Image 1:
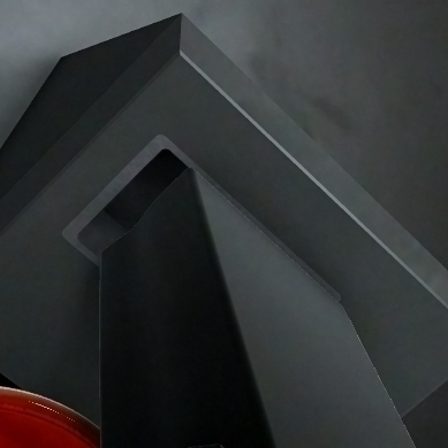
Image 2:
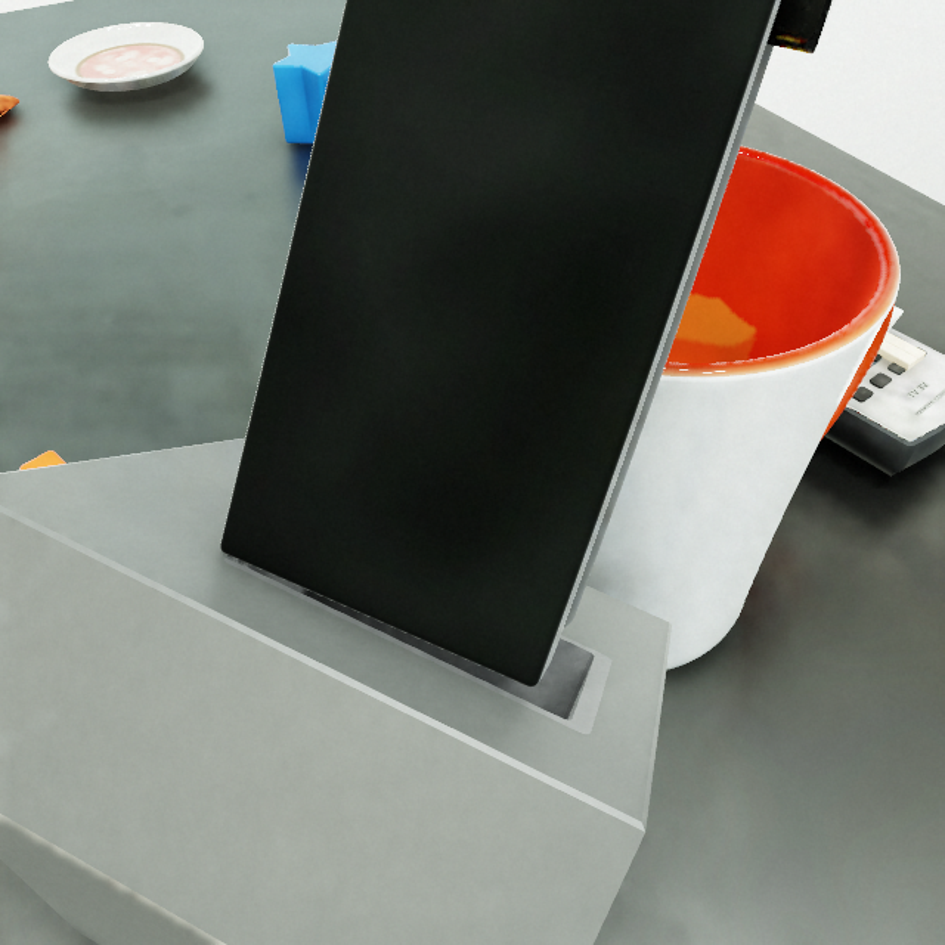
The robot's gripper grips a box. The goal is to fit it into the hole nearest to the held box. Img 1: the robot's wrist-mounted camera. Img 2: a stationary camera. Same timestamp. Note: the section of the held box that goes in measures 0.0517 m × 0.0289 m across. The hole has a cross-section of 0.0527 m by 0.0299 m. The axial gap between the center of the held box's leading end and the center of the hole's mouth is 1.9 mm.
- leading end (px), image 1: (224, 280)
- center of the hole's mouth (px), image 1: (204, 266)
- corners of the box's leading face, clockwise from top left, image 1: (97, 253), (189, 163), (344, 306), (256, 385)
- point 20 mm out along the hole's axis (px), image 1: (205, 309)
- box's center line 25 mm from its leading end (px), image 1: (239, 334)
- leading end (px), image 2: (403, 591)
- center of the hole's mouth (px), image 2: (431, 613)
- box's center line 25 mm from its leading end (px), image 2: (447, 443)
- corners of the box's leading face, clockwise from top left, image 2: (213, 555), (305, 513), (573, 623), (534, 693)
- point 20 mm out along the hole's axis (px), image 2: (475, 498)
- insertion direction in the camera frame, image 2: [-0.35, 0.92, 0.20]
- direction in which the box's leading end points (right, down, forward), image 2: [-0.29, 0.92, 0.26]
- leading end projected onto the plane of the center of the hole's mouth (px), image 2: (399, 601)
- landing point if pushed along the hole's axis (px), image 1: (224, 276)

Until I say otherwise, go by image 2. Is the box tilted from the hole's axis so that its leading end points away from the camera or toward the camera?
away

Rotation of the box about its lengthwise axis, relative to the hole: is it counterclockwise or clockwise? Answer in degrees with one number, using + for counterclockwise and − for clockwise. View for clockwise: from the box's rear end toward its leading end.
-1

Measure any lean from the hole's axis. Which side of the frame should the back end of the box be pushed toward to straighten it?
Right

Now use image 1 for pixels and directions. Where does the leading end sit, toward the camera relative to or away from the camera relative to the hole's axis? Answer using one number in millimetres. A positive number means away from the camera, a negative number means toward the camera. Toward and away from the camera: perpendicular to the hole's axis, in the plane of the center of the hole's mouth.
2.8

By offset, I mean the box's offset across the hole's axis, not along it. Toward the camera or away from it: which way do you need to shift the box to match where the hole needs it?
Toward

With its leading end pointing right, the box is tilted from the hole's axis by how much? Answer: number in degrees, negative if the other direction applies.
-5

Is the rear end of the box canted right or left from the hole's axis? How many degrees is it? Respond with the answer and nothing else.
5° right
